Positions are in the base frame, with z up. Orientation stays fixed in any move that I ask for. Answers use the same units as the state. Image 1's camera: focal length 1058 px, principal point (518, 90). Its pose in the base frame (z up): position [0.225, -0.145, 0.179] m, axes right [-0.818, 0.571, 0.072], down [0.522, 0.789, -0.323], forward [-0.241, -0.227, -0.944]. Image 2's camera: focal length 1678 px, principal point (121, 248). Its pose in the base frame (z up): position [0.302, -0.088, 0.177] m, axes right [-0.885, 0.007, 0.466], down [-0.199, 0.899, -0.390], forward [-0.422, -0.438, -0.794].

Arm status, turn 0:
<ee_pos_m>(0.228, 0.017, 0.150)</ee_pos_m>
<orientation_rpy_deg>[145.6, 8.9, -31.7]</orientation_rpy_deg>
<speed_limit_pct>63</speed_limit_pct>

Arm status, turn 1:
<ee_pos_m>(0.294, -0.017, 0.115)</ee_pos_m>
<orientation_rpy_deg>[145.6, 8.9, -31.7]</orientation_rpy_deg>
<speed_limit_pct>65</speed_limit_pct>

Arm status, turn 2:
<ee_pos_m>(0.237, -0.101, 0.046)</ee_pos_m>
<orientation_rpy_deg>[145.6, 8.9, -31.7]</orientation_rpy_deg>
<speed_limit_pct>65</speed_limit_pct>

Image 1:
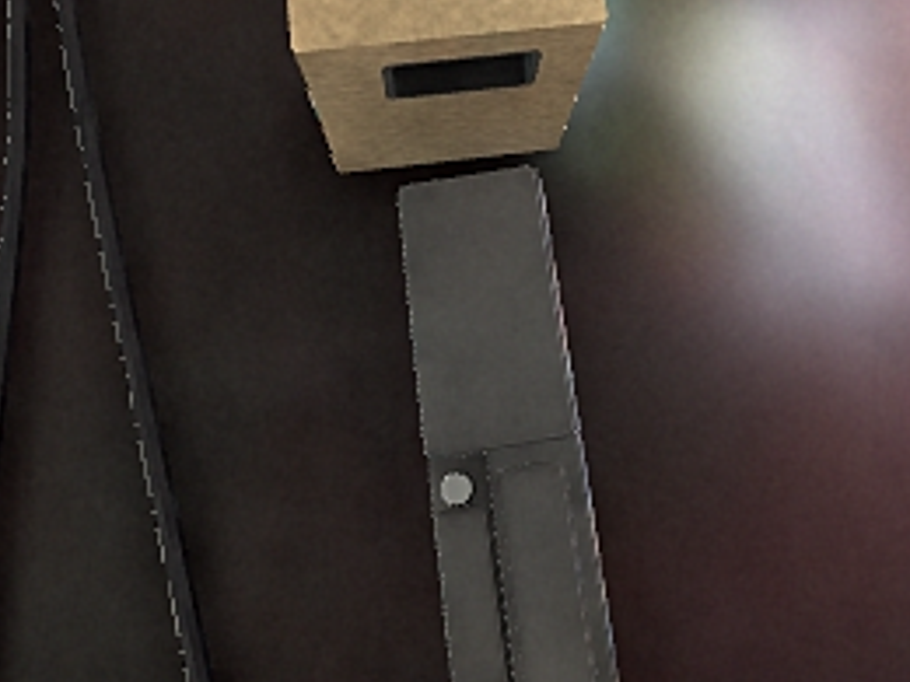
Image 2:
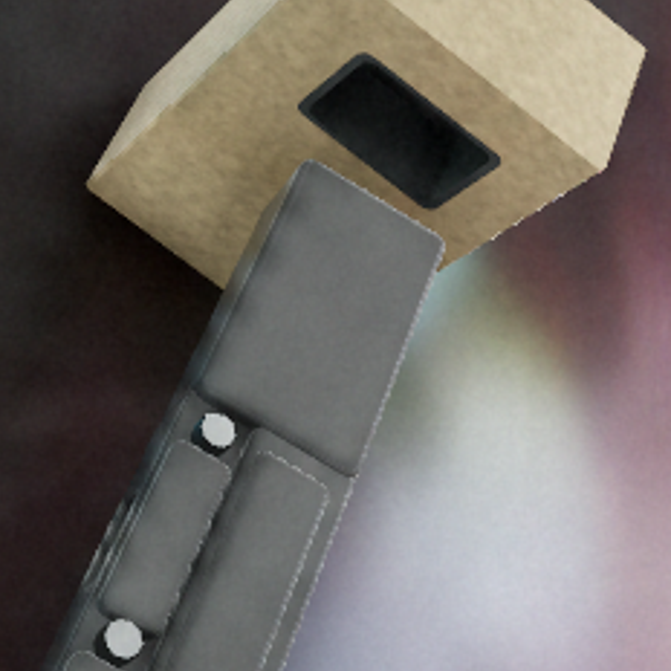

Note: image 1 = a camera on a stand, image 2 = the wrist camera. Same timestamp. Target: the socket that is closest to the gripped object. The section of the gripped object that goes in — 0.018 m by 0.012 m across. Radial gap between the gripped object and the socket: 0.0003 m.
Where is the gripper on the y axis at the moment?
-0.101

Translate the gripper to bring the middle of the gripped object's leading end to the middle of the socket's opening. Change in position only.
(-0.007, -0.013, -0.001)

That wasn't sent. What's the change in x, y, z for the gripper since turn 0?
(0.009, -0.118, -0.104)
